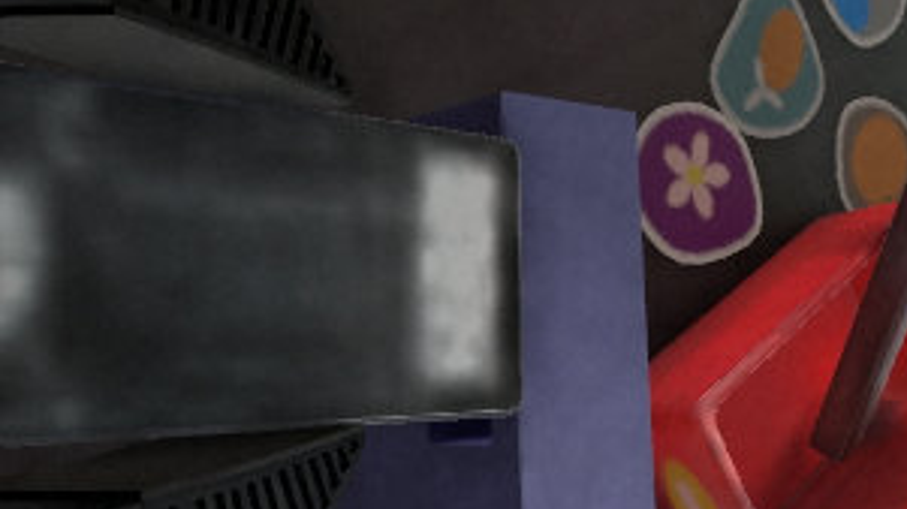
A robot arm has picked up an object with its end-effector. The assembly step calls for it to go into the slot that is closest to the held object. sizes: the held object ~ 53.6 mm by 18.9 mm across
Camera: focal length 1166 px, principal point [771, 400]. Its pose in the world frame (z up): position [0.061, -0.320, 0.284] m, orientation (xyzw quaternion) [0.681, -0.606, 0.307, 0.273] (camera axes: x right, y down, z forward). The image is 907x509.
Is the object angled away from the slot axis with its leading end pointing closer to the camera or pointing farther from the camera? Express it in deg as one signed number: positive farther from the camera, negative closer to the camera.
0
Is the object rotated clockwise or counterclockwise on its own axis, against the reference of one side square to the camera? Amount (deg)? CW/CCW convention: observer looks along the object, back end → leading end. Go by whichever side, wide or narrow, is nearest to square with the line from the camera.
1° counterclockwise
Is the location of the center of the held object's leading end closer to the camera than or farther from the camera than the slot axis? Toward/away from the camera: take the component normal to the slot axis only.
closer
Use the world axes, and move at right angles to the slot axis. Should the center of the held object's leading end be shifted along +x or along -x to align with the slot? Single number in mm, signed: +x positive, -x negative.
-4.8
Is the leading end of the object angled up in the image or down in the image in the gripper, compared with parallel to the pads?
down
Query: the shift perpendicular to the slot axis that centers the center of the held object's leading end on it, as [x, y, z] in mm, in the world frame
[-4.8, -0.9, -25.1]
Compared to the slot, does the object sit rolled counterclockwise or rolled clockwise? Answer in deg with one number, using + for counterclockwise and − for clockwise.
-5
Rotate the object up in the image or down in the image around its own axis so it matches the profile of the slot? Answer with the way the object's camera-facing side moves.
up
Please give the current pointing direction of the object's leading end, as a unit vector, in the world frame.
[0.16, -0.99, 0.00]
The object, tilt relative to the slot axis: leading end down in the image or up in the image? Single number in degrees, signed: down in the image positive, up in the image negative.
+1
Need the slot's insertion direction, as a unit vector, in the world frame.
[0.18, -0.98, 0.00]
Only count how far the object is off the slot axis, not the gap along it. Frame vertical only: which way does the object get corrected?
Toward the bottom
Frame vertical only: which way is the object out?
Toward the top
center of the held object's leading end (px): [499, 278]
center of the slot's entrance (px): [451, 309]
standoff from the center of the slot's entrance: 5.2 mm
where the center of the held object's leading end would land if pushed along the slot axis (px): [520, 278]
